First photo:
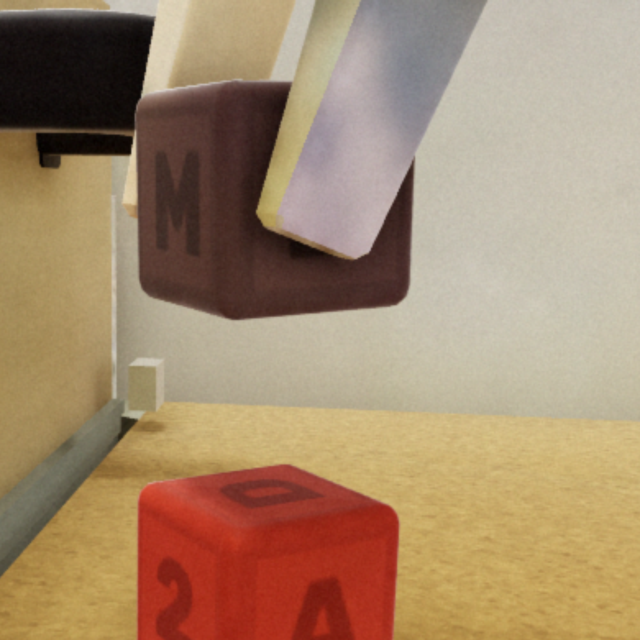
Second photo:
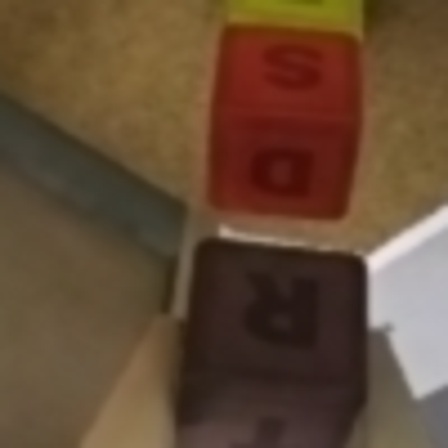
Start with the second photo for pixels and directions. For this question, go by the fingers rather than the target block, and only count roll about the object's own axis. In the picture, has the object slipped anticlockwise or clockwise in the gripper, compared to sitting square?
clockwise
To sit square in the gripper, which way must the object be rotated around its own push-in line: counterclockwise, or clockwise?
It must be rotated counterclockwise, by 5 degrees.
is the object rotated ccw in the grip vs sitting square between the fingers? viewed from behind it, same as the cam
no
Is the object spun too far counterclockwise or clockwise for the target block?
Clockwise
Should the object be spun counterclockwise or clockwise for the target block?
Counterclockwise
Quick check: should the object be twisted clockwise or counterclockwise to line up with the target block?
counterclockwise
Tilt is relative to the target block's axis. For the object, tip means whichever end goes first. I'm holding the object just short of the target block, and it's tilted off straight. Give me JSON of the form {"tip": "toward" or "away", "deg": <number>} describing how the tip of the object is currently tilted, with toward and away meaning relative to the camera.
{"tip": "toward", "deg": 2}
